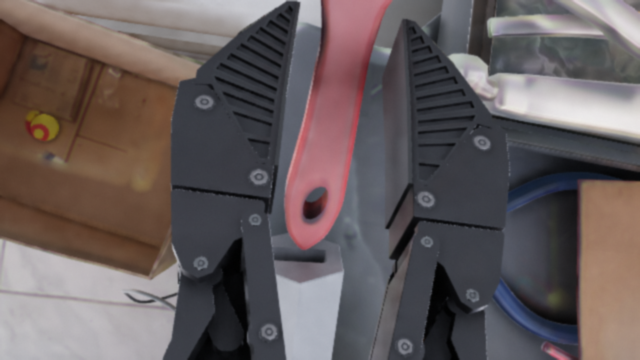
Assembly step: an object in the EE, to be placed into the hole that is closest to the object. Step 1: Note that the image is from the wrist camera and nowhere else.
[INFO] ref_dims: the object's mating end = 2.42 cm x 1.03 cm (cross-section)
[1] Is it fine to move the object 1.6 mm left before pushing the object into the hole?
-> No. Swing the object's rear end 4° left and 17° away from the camera, pivoting on its leading end. Twist it 2° counterclockwise, as seen from its rear end. Then make that move, and push it straight in.

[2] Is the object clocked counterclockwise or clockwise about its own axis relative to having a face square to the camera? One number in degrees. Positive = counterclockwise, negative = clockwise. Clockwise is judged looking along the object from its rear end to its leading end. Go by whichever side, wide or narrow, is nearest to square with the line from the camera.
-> 6

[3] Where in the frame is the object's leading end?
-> (303, 243)

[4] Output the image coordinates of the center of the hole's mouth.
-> (298, 254)

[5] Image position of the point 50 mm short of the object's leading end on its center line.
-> (322, 157)

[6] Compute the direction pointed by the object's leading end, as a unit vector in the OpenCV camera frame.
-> [-0.17, 0.75, 0.64]

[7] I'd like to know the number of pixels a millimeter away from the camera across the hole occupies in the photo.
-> 1.2

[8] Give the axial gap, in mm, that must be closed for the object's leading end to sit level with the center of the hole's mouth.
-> 5.8 mm

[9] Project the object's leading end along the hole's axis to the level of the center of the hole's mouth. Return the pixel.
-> (302, 254)

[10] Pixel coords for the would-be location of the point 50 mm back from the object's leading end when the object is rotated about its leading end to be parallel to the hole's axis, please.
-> (314, 138)
